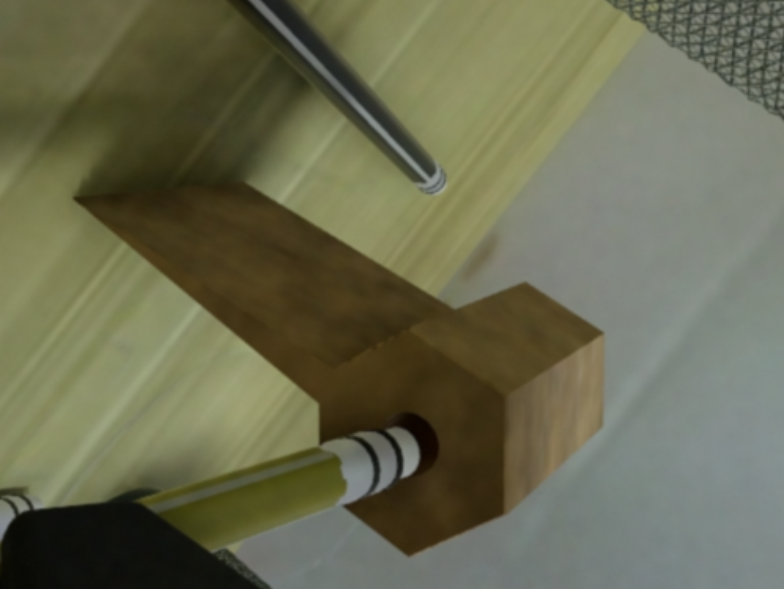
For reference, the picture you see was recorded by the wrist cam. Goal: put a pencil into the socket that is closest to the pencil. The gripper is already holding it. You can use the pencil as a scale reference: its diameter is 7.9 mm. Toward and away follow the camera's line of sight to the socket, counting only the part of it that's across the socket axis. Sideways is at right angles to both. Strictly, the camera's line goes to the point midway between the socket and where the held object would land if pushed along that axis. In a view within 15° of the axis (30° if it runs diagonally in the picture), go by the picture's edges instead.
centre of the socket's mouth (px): [408, 444]
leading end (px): [401, 451]
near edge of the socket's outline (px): [433, 428]
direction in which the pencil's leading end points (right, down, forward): [0.61, -0.05, 0.79]
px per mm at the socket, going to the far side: 6.7
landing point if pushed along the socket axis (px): [403, 449]
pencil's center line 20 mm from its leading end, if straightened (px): [336, 491]
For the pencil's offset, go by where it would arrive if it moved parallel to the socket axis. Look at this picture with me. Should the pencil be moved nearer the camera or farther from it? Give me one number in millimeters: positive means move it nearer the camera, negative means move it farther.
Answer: +1 mm
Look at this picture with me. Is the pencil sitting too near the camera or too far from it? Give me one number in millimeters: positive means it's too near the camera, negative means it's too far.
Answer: -1 mm
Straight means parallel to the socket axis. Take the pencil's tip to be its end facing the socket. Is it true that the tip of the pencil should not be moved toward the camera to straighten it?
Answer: Yes
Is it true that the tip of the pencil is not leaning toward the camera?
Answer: No
